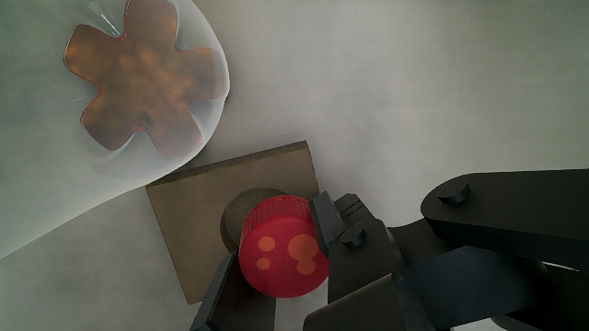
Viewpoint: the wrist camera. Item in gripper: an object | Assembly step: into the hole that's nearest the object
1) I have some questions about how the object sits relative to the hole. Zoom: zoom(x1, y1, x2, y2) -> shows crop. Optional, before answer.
zoom(150, 121, 360, 331)
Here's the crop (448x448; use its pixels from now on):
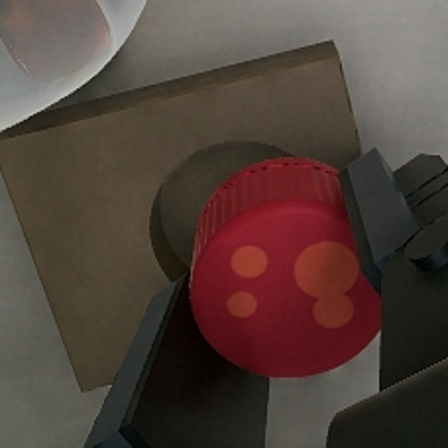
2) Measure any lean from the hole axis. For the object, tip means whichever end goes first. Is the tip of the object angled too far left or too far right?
Too far left
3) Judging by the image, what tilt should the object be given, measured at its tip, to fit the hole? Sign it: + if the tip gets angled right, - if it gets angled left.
2.8°
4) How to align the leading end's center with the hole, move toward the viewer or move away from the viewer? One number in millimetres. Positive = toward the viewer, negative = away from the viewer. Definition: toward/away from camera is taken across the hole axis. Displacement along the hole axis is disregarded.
-2.8
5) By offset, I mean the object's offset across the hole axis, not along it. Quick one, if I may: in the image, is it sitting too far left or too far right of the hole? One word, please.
right
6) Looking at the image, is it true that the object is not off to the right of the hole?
No
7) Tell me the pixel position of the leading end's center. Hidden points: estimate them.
(287, 241)
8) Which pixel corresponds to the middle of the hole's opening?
(242, 229)
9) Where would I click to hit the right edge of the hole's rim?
(333, 237)
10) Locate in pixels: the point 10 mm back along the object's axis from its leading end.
(290, 275)
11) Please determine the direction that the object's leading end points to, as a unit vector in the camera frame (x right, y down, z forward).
[-0.07, -0.29, 0.96]
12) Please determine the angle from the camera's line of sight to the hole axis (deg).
23.9
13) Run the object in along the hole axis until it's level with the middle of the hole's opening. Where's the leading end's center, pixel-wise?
(288, 218)
